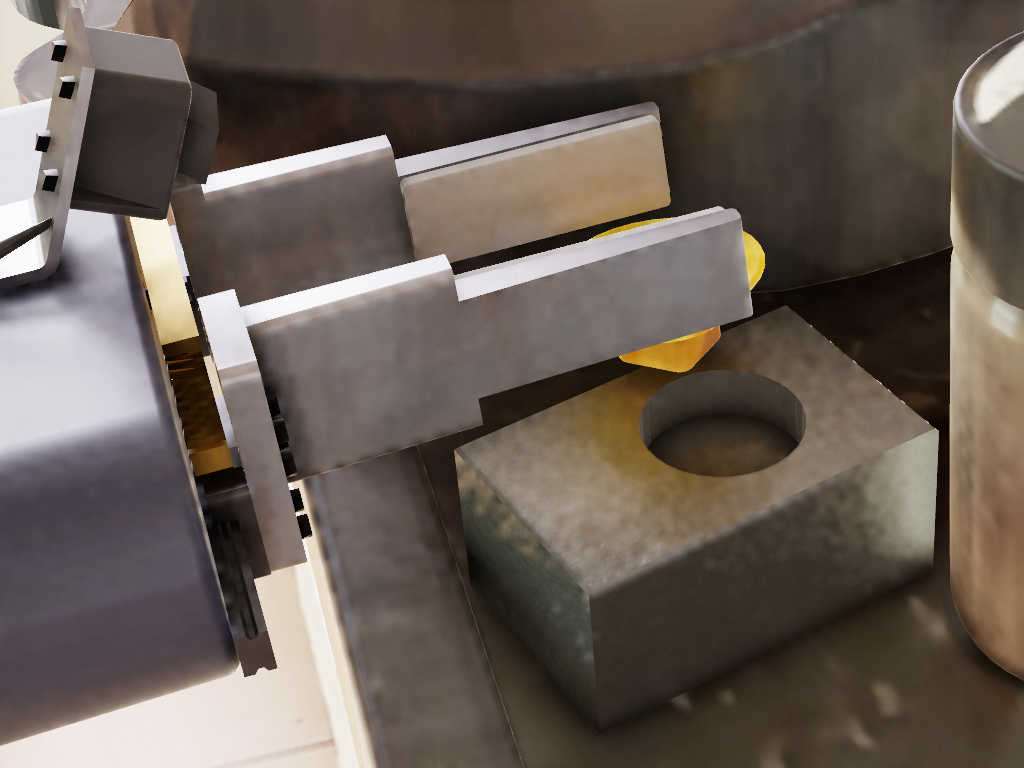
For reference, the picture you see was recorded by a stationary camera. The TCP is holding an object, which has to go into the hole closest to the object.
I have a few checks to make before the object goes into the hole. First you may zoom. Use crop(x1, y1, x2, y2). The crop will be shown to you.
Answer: crop(460, 210, 910, 660)
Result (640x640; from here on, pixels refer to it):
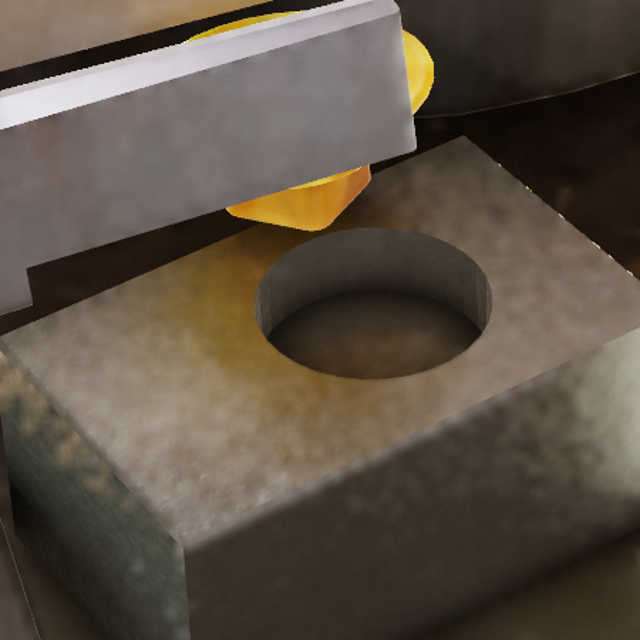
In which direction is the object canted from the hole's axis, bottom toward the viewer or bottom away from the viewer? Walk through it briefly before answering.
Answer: If it were straight, the object would be seen about 52° from end-on
It's seen about 59° from end-on
Its tail end leans 59 - 52 = 7° away from the viewer, so its bottom points toward the viewer
Answer: toward
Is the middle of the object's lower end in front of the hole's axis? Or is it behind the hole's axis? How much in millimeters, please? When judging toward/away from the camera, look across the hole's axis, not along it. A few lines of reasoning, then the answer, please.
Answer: Bottom at (298, 196), hole at (372, 301)
Gap along the axis ≈ 3.6 mm
Pushed straight in, it lands at (299, 218)
Its miss has a component of 85.7 px away from the viewer
Scale that way ≈ 4.98 px/mm
Offset = 85.7 / 4.98 = 17.2 mm
Answer: behind, 17.2 mm
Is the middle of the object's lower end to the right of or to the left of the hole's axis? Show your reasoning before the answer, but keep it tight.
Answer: Bottom at (298, 196), hole at (372, 301)
Gap along the axis ≈ 3.6 mm
Pushed straight in, it lands at (299, 218)
Its miss has a component of 69.9 px to the left
Scale that way ≈ 7.95 px/mm
Offset = 69.9 / 7.95 = 8.8 mm
Answer: left
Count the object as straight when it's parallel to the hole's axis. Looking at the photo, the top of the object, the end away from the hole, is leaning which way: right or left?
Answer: left
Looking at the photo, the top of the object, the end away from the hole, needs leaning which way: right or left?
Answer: right
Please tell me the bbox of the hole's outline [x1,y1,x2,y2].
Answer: [254, 227, 492, 379]
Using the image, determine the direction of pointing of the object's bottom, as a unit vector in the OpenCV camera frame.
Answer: [0.14, 0.85, 0.51]
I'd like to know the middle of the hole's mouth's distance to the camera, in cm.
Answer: 42.3 cm
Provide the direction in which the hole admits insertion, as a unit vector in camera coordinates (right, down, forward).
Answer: [0.08, 0.78, 0.62]
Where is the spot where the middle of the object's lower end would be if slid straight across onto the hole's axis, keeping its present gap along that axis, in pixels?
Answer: (372, 279)
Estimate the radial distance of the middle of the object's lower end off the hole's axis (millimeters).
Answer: 19.3 mm
